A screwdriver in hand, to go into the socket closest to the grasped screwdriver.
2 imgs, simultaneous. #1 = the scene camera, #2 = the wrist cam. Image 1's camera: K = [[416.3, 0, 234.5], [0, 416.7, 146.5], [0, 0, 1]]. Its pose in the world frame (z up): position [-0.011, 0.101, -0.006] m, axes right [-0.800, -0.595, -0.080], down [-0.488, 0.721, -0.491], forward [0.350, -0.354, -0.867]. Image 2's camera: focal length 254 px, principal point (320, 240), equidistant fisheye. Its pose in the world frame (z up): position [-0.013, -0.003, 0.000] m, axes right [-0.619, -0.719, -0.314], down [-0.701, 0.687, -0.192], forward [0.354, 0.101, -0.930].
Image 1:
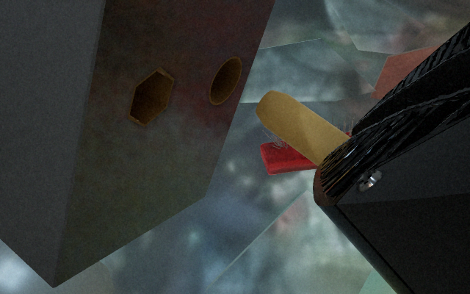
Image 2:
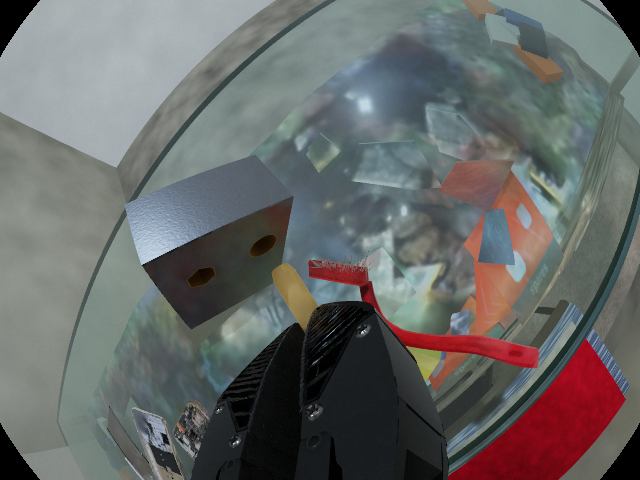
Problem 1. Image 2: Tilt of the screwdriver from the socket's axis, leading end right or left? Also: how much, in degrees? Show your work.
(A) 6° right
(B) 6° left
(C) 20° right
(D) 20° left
Leading end at (279, 268)
20 mm back along its center line: (299, 300)
If it were straight, that would be at (302, 298)
The difference has a component of 4.0 px left
At about 1.97 px/mm, that's 4.0 / 1.97 = 2.0 mm
Its tail end leans asin(2.0 / 20) = 6° that way, so its leading end points right
So: A

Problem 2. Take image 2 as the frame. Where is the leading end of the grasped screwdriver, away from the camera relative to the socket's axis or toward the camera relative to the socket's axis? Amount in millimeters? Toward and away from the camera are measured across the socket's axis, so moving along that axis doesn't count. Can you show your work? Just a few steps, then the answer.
Image 2: leading end at (279, 268), socket at (263, 246)
Image 1: leading end at (265, 102), socket at (225, 81)
Let g be the gap along the axis, d the offset away from image 2's camera, and s the offset to the right in image 2
s ≈ -0.2 mm
In image 2 it looks 14.7 mm out along the axis: 0.89 g + 0.47 d = 14.7
In image 1 it looks 0.0 mm across the axis (down is positive): 0.74 d - 0.67 s = 0.0
Solving: g = 16.6 mm, d = -0.2 mm
So: 0.2 mm toward

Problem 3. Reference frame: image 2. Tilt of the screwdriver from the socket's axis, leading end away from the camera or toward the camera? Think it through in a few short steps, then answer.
If it were straight, the screwdriver would be seen about 69° from end-on
It's seen about 72° from end-on
Its tail end leans 72 - 69 = 3° away from the camera, so its leading end points toward the camera
So: toward
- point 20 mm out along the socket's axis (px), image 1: (274, 107)
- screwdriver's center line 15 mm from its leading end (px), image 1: (301, 128)
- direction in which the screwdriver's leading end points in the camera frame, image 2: [-0.54, -0.78, 0.32]
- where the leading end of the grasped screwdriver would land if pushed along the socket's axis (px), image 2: (263, 246)
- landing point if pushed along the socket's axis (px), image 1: (225, 81)
